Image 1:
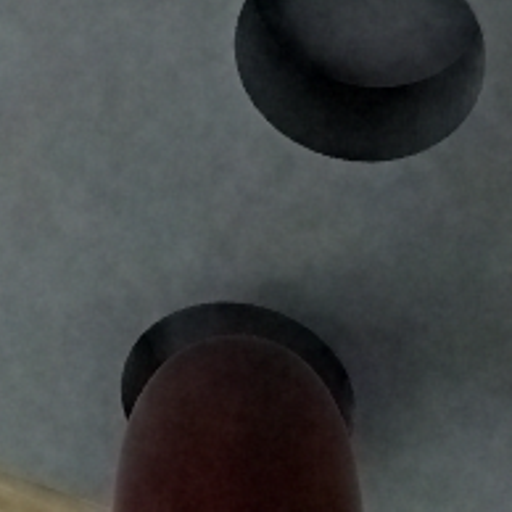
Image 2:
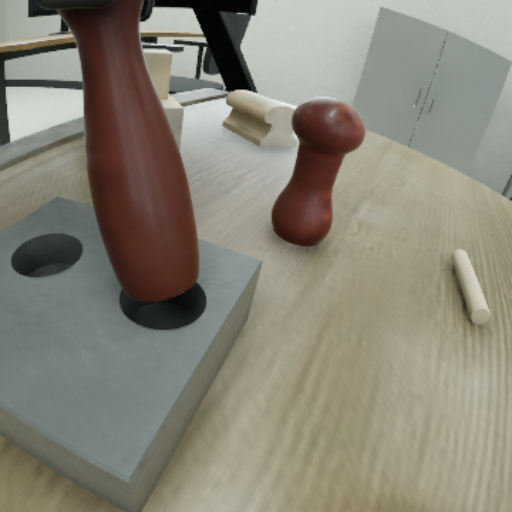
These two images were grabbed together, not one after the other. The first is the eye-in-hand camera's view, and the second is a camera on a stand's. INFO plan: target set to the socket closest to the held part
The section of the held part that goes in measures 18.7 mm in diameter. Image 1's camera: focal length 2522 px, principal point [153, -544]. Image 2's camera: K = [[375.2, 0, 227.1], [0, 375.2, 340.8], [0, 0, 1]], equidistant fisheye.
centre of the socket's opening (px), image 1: [237, 401]
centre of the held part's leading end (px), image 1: [235, 431]
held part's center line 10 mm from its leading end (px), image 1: [236, 487]
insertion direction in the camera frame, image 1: [0.16, -0.32, 0.93]
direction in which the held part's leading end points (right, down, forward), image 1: [0.02, -0.05, 1.00]
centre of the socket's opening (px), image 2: [162, 298]
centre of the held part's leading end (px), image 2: [161, 282]
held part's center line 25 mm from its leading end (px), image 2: [135, 168]
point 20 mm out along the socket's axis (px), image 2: [167, 218]
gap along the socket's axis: 4 mm
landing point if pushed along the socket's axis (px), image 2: [161, 296]
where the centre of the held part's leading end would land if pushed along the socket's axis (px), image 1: [241, 397]

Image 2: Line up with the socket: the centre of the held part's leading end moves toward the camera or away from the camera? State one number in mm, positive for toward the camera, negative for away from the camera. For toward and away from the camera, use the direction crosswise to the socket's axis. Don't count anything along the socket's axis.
0

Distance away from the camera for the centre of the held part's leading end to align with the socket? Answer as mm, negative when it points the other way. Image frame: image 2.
0

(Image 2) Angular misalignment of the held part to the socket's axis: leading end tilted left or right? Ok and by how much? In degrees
right, 14°

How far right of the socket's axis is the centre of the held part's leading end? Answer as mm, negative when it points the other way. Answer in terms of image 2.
0

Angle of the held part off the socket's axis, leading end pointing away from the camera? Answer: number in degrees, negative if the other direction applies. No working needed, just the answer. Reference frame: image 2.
-11

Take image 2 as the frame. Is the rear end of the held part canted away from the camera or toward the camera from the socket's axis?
away
